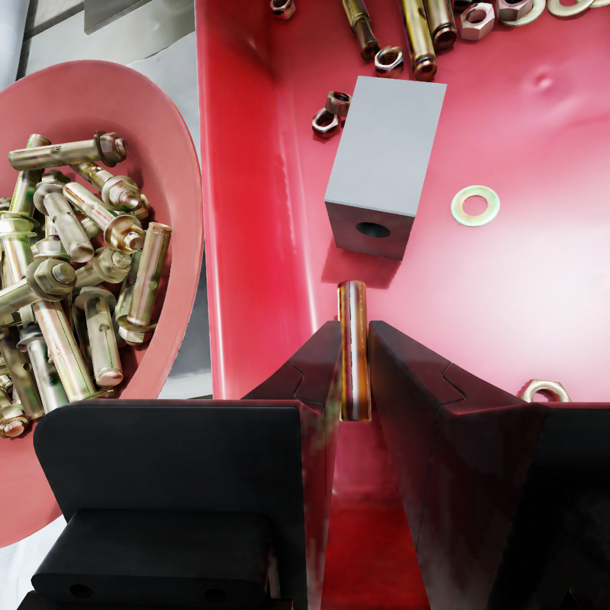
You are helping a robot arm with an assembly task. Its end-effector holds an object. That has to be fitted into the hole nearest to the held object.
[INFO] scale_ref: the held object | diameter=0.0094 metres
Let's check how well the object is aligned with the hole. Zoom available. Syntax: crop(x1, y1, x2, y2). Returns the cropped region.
crop(190, 150, 440, 400)
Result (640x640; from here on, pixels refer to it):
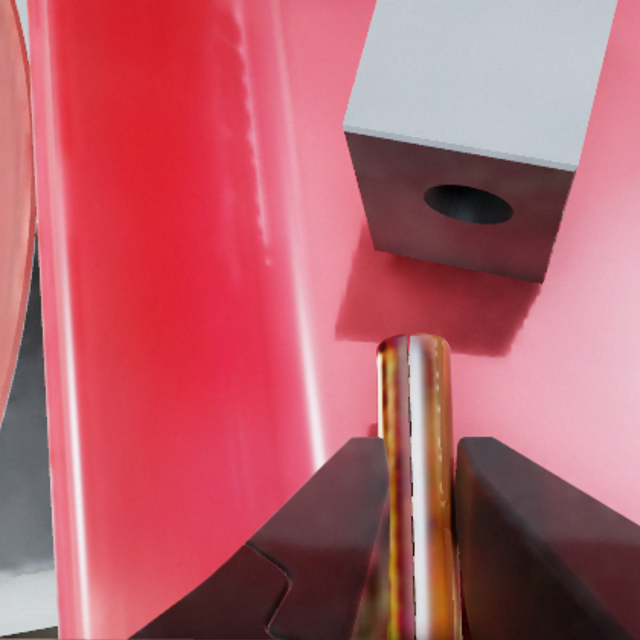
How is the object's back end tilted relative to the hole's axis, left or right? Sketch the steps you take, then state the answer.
Leading end at x=413, y=345
30 mm back along its center line: x=419, y=583
If it were straight, that would be at x=353, y=576
The difference has a component of 65.0 px right
At about 8.35 px/mm, that's 65.0 / 8.35 = 7.8 mm
Its back end leans asin(7.8 / 30) = 15° that way, so its leading end points left
Answer: right
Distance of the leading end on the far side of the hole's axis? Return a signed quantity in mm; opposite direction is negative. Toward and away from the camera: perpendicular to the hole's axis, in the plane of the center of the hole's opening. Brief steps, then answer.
Leading end at x=413, y=345, hole at x=467, y=205
Gap along the axis ≈ 17.9 mm
Pushed straight in, it lands at x=446, y=215
Its miss has a component of 14.8 px farther from the camera
Scale that way ≈ 2.93 px/mm
Offset = 14.8 / 2.93 = 5.1 mm
Answer: 5.1
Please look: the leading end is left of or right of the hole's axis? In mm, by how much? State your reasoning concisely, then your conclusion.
Leading end at x=413, y=345, hole at x=467, y=205
Gap along the axis ≈ 17.9 mm
Pushed straight in, it lands at x=446, y=215
Its miss has a component of 18.1 px left
Scale that way ≈ 7.87 px/mm
Offset = 18.1 / 7.87 = 2.3 mm
Answer: 2.3 mm left
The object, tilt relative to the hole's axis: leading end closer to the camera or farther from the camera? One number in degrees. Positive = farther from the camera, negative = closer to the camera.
8
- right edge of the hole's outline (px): x=513, y=215
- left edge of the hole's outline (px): x=423, y=195
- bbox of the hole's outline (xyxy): [423, 184, 513, 224]
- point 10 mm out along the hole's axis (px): x=448, y=280
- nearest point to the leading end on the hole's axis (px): x=433, y=341
